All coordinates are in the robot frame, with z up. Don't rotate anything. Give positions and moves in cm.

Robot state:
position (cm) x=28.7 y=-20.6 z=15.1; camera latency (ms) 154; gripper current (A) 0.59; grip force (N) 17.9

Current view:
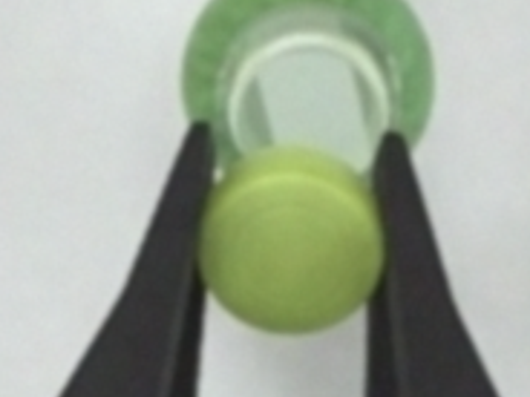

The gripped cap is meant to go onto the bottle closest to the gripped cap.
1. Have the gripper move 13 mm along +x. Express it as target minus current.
x=1.3 y=0.0 z=0.0
